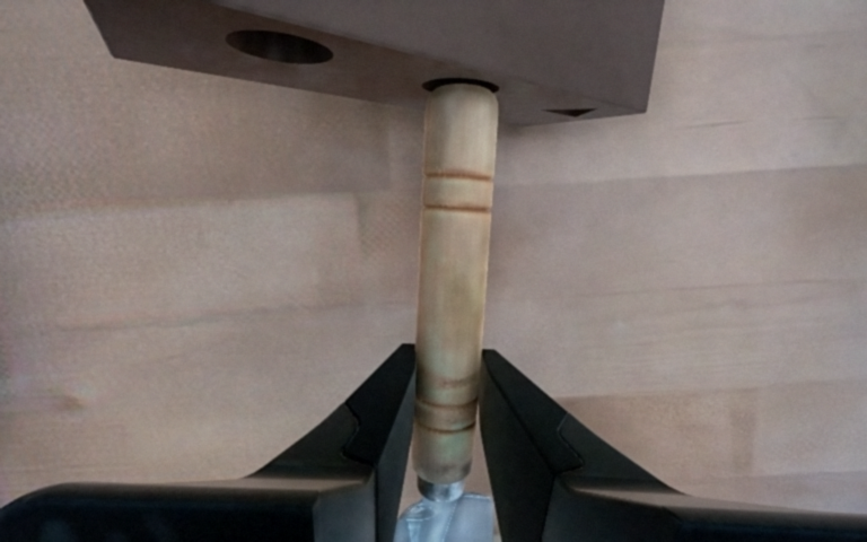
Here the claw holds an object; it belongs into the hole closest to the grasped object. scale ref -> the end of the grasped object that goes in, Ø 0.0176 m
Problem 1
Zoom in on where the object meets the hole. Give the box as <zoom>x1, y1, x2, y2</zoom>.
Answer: <zoom>300, 50, 650, 400</zoom>
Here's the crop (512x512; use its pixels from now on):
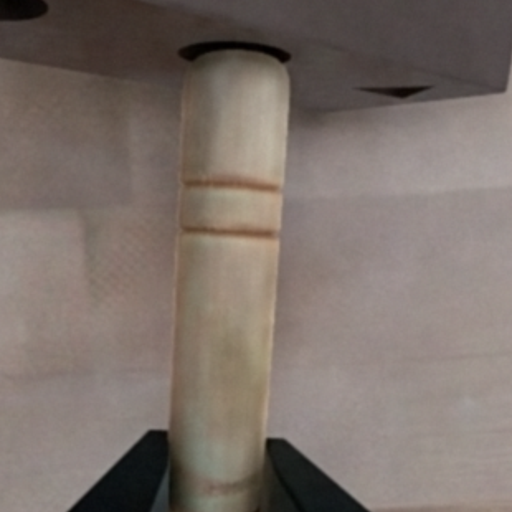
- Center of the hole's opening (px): (234, 56)
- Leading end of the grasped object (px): (237, 59)
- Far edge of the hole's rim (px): (233, 68)
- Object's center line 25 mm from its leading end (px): (229, 217)
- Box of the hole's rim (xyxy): [177, 41, 291, 68]
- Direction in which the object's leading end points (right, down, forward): [0.04, -0.99, -0.14]
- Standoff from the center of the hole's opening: 0.5 mm
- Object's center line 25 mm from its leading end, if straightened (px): (226, 217)
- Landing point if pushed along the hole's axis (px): (237, 56)

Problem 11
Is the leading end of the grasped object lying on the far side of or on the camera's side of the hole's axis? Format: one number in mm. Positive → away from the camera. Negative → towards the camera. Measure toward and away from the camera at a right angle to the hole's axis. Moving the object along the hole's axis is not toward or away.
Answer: 0.0

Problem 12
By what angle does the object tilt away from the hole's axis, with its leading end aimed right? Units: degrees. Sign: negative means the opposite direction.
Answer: -1

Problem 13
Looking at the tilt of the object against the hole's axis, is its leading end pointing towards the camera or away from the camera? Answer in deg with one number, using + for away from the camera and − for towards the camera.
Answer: +5
